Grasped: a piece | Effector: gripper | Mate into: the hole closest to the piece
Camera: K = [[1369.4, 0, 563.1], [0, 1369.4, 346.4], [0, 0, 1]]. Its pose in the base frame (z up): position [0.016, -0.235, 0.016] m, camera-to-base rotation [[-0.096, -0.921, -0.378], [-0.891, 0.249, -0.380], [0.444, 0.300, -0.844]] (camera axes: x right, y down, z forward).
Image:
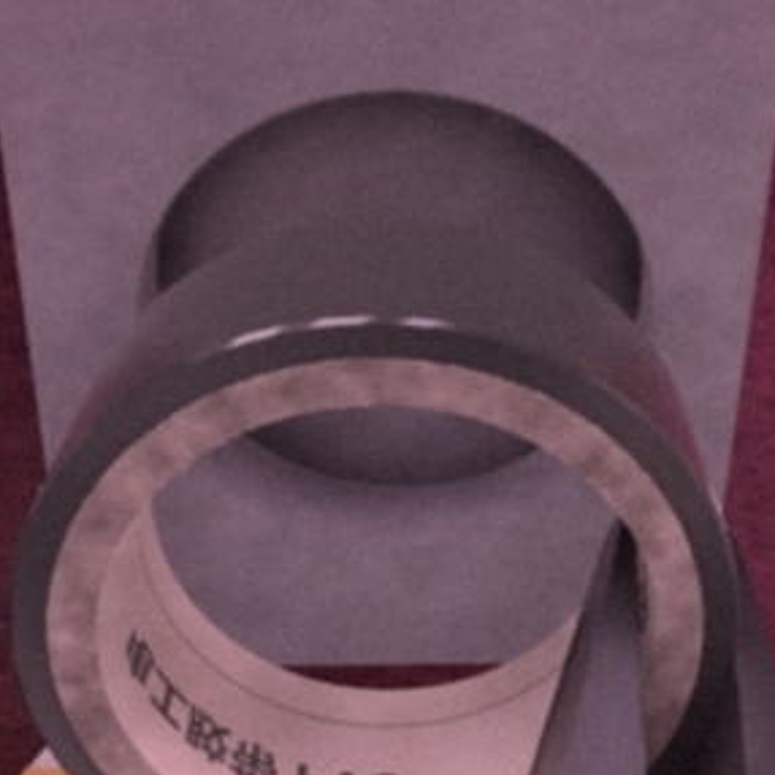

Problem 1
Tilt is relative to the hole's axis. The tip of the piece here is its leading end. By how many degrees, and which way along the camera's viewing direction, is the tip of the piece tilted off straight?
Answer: 3° away from the camera
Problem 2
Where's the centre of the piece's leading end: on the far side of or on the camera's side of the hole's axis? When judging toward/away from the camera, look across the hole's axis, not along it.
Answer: Far side
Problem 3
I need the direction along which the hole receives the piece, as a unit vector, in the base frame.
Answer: [0.12, -0.38, -0.92]
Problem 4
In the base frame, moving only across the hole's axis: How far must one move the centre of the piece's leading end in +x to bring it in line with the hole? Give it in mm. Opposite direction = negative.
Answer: 1
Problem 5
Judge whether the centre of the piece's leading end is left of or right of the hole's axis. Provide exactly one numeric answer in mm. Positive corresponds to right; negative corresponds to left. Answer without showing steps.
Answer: 0
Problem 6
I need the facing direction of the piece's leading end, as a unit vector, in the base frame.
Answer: [0.07, -0.38, -0.92]
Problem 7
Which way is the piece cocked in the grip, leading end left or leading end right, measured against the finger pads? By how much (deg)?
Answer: 0 degrees
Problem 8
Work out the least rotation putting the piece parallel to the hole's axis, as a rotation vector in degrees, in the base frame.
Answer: [0, -3, 1]
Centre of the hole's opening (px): [401, 339]
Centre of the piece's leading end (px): [391, 503]
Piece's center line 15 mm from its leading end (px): [385, 599]
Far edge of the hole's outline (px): [393, 546]
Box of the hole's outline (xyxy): [137, 90, 657, 546]
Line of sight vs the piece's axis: 32 degrees
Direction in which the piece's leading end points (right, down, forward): [-0.08, -0.43, 0.90]
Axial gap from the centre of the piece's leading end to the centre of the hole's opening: 31 mm
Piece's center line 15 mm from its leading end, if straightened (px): [387, 608]
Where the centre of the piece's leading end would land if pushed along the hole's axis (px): [398, 344]
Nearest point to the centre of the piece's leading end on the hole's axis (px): [395, 497]
